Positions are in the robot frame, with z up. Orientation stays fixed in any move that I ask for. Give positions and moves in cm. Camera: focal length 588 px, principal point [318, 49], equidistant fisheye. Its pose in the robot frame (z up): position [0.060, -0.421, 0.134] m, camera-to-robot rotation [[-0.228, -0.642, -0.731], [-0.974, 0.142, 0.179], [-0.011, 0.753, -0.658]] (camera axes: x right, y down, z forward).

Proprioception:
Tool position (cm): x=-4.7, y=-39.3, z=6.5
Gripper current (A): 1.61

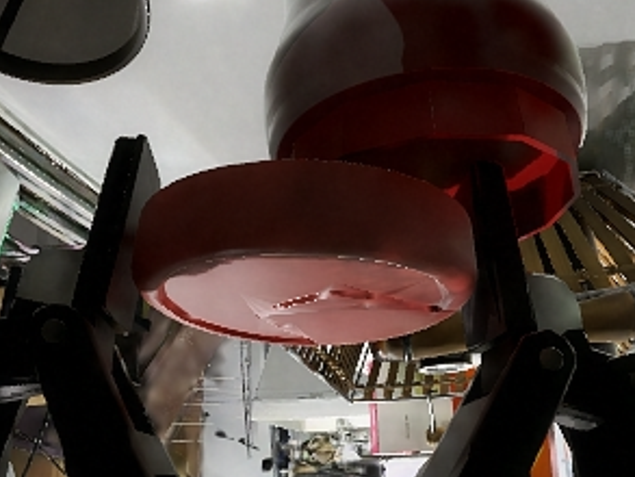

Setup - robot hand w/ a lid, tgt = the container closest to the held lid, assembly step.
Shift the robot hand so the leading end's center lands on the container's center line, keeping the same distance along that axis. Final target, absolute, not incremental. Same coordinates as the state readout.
x=-4.8, y=-41.9, z=6.5

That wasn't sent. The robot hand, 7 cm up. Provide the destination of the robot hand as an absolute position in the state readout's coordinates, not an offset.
x=-4.7, y=-39.3, z=13.5
